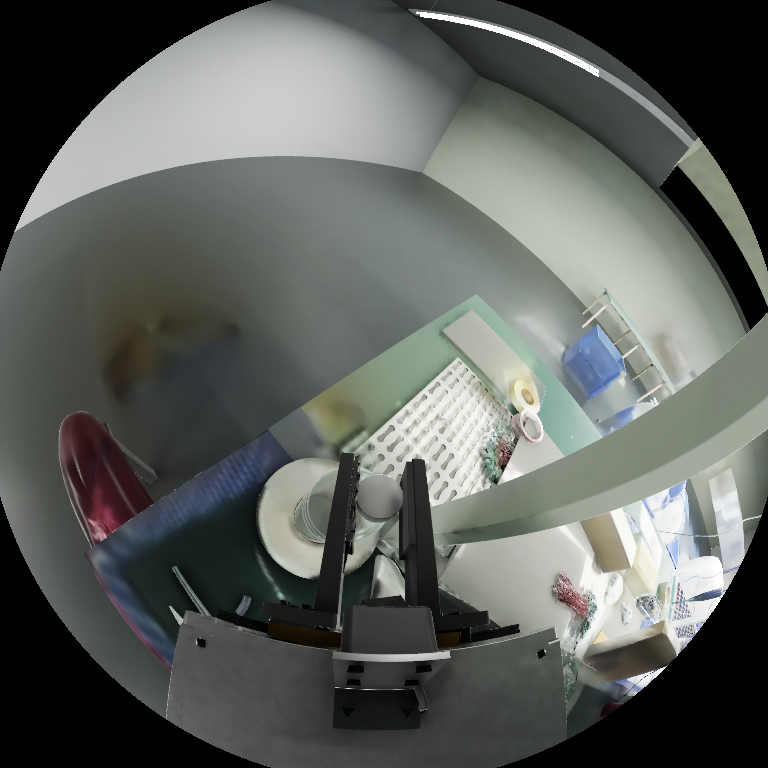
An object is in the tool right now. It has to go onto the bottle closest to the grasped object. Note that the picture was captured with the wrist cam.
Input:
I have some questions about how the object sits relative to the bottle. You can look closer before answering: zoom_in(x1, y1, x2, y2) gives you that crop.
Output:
zoom_in(310, 450, 420, 560)
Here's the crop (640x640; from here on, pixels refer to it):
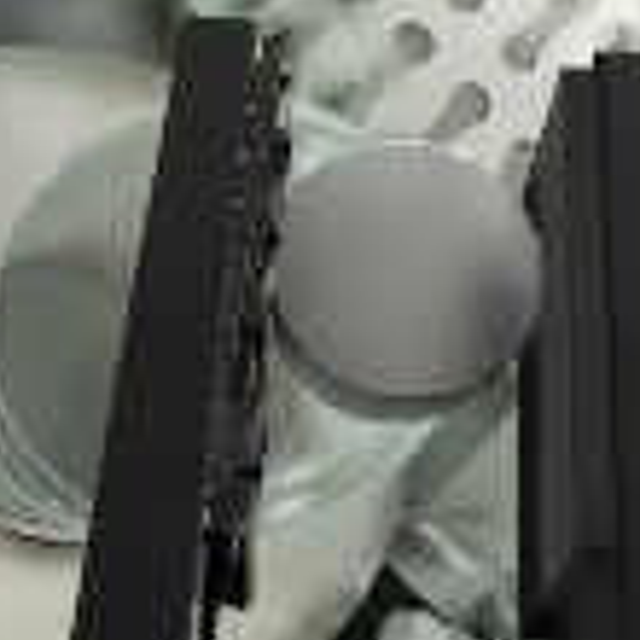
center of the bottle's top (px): (399, 233)
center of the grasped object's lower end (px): (393, 301)
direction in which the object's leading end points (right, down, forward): [-0.11, 0.60, 0.79]
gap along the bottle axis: 7.2 mm
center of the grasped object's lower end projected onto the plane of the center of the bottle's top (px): (367, 311)
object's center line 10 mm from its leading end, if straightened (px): (433, 284)
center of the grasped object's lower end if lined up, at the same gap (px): (426, 219)
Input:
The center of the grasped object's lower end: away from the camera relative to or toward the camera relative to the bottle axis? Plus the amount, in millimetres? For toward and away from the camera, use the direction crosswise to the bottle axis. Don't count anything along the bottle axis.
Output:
toward, 7.0 mm
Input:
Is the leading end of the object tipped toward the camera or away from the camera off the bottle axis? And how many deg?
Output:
away, 13°
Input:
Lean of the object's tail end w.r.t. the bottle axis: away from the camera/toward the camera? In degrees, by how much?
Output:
toward, 13°
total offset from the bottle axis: 9.2 mm
